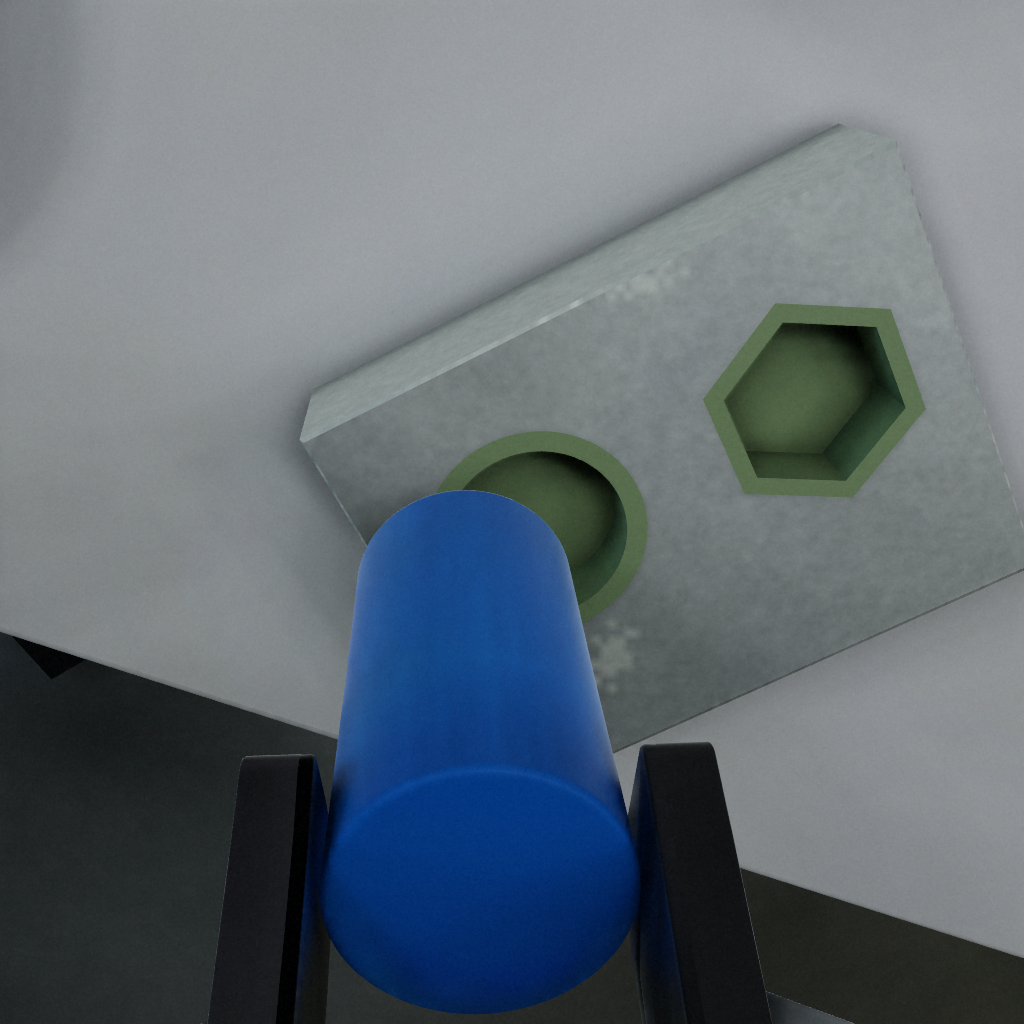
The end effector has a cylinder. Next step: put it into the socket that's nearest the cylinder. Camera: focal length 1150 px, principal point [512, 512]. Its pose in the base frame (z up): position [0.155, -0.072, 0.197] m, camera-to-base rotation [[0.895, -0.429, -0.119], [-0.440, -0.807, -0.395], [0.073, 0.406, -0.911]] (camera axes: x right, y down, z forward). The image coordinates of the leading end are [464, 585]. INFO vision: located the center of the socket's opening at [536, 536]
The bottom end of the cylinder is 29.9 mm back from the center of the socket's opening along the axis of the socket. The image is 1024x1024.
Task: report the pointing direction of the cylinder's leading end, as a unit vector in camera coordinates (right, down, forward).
[-0.06, -0.42, 0.91]
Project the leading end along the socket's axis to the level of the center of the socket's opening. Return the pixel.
[457, 500]
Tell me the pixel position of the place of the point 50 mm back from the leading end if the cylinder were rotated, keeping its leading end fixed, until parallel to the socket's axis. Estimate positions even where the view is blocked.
[482, 821]
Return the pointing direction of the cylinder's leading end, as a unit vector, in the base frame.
[0.02, 0.01, -1.00]
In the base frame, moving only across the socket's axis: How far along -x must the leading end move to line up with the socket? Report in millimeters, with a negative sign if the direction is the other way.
-8.5
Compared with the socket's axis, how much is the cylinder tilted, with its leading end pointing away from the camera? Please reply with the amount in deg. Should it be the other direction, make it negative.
-0.8
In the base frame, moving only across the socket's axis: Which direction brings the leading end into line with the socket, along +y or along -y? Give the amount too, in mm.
-y, 12.0 mm
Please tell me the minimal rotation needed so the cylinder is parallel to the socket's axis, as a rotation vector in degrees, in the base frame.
[0, 1, 0]
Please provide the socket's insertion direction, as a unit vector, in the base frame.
[0.00, 0.00, -1.00]
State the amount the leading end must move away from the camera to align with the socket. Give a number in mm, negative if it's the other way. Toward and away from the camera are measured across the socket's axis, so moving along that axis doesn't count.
8.6
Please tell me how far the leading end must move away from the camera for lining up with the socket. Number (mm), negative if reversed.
8.6
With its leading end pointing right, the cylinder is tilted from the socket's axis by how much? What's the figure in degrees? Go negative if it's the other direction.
1.0
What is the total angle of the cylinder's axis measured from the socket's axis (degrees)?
1.2°
